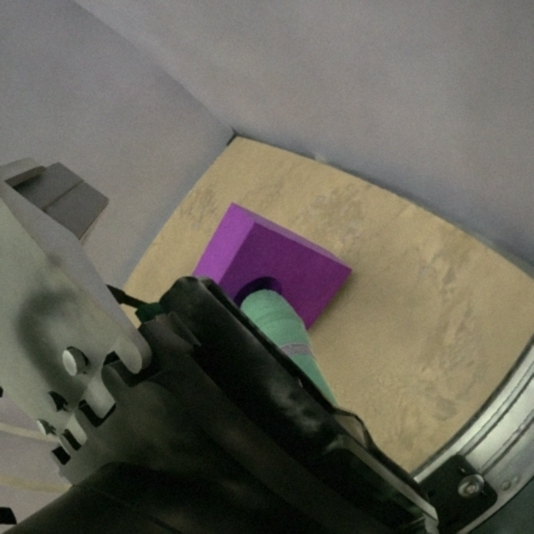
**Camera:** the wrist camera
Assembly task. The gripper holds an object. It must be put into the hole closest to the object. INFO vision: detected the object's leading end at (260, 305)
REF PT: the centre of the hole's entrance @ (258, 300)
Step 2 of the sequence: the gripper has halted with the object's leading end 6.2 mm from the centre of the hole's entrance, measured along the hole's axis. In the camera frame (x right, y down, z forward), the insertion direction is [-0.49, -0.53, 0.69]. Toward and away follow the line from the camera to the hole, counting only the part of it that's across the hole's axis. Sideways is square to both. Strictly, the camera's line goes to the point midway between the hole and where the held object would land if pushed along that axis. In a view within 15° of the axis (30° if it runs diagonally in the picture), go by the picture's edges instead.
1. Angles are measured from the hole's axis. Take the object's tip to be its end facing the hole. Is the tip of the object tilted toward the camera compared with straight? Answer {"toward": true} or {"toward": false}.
{"toward": false}
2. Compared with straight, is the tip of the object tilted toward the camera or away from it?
The tip is tilted 10° away from the camera.
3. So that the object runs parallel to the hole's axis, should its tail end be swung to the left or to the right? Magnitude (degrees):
9° right
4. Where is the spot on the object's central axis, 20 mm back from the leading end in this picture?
(267, 321)
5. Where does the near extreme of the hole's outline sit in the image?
(246, 284)
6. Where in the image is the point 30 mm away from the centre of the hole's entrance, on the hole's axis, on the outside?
(276, 324)
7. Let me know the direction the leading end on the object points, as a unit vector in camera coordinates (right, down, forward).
[-0.29, -0.51, 0.81]
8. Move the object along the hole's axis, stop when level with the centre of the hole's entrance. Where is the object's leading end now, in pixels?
(257, 300)
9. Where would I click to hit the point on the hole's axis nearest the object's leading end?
(261, 304)
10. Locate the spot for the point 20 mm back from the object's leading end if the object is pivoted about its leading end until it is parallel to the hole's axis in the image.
(272, 321)
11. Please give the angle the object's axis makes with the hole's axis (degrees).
13
